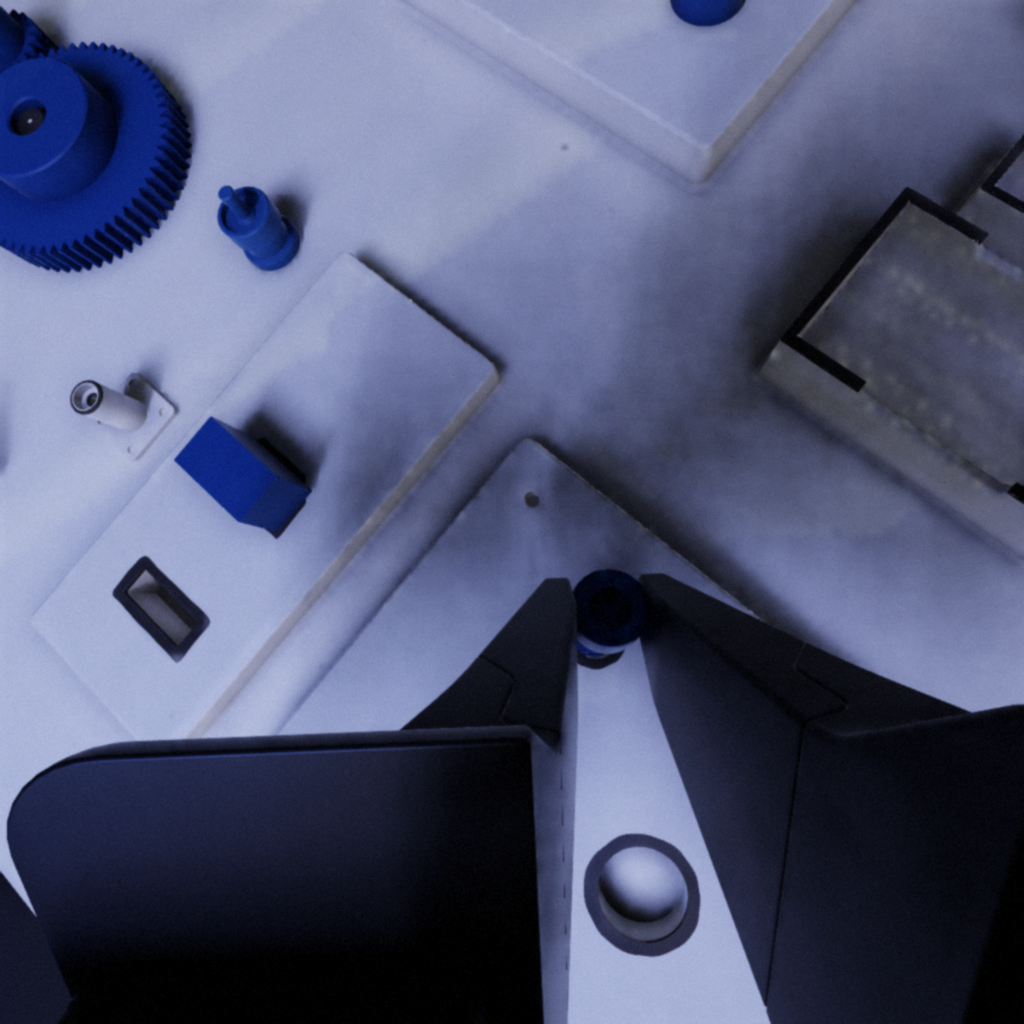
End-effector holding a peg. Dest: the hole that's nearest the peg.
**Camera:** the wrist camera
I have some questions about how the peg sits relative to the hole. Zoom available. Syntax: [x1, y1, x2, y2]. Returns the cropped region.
[560, 580, 660, 680]
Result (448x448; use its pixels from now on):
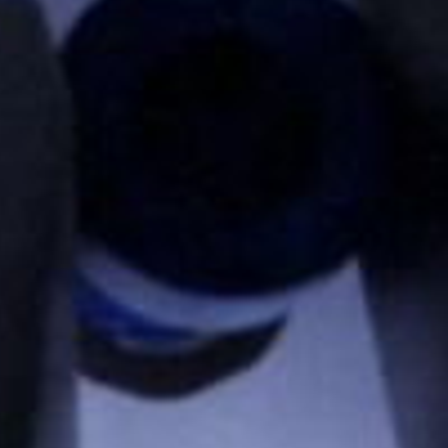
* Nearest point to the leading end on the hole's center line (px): x=159, y=259
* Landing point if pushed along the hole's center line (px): x=151, y=253

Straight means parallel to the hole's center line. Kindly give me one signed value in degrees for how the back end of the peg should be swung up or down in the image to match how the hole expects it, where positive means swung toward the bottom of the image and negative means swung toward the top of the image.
+11°

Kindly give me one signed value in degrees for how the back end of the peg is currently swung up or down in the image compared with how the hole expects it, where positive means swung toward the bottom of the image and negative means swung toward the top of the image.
-11°

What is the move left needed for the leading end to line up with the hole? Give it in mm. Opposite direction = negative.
-0.4
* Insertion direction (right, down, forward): [0.15, 0.15, 0.98]

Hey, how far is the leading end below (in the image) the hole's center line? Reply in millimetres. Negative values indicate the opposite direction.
-0.2

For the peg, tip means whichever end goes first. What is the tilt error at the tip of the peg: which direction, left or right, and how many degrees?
Left, 6°

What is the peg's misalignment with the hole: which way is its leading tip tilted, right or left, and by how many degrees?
Left, 6 degrees
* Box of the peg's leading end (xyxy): [58, 165, 242, 348]
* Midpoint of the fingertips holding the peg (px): x=160, y=118
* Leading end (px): x=150, y=255
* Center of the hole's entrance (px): x=160, y=256
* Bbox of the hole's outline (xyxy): [64, 159, 257, 354]
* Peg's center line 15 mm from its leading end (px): x=181, y=198
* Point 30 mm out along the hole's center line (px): x=144, y=295
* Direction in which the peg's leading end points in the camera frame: [0.04, 0.34, 0.94]
